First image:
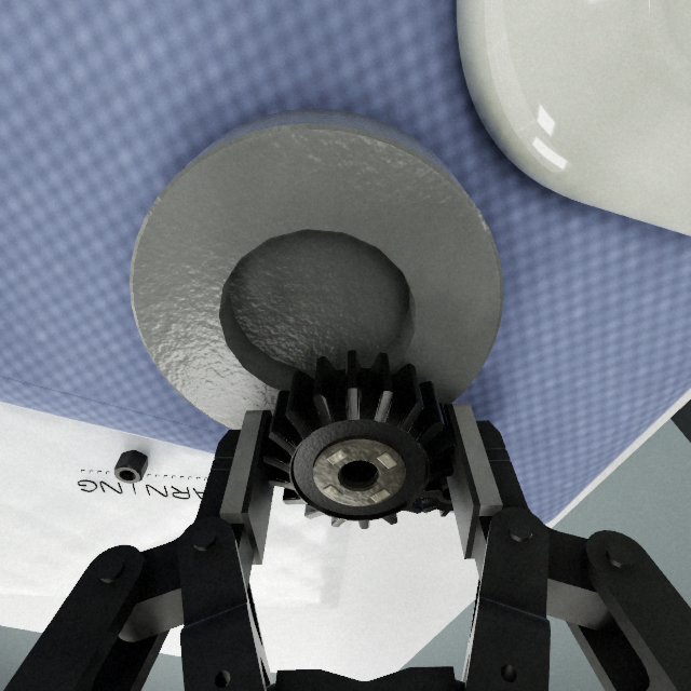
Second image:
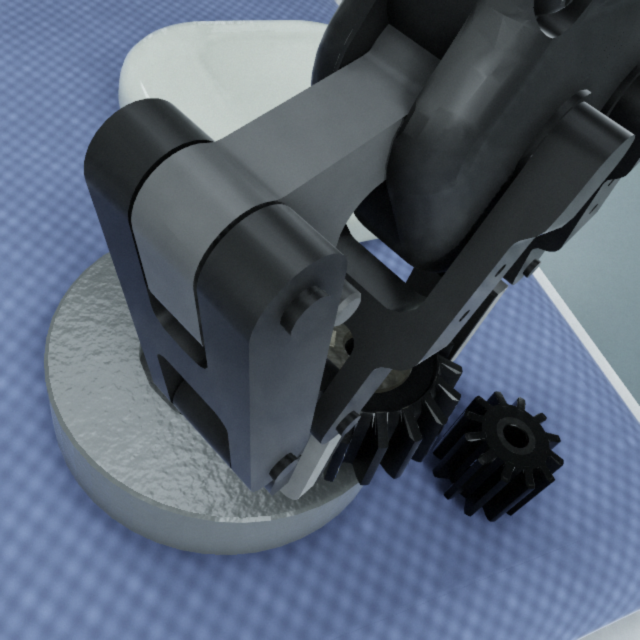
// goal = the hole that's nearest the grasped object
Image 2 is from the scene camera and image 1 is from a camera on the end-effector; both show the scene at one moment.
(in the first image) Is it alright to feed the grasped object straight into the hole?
Not yet. Swing the grasped object's back end 4° away from the camera, pivoting on its leading end. Shift the grasped object 12.0 mm left and 31.9 mm towards the camera. Then push it straight in.
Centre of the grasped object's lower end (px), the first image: [358, 421]
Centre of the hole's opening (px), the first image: [318, 323]
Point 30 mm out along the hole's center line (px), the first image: [312, 393]
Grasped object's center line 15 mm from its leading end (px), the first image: [358, 455]
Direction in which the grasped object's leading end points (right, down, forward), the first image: [0.01, -0.51, 0.86]
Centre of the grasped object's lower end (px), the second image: [346, 397]
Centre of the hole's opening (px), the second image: [237, 346]
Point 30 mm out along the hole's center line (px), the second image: [253, 276]
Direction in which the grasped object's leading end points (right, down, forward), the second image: [-0.18, 0.65, 0.73]
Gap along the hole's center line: 5.0 mm
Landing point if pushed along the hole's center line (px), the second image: [341, 407]
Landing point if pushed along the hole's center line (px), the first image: [357, 410]
